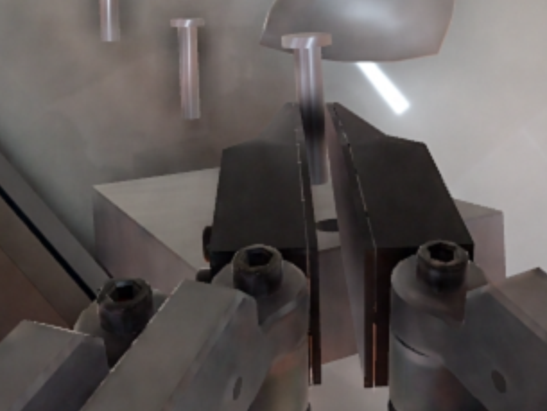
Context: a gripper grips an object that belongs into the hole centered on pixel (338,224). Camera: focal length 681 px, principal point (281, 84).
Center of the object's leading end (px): (315, 181)
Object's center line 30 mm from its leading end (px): (306, 35)
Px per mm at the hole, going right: 5.2
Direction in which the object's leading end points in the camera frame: [0.07, 0.98, 0.16]
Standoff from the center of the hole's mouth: 6.7 mm
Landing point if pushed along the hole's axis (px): (317, 213)
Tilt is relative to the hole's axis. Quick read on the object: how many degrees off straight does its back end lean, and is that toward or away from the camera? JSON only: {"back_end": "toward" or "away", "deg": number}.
{"back_end": "toward", "deg": 6}
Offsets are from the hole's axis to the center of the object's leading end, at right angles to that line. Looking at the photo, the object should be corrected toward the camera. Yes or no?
Yes
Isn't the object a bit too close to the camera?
No
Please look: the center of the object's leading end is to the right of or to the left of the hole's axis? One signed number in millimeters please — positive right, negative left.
-3.9
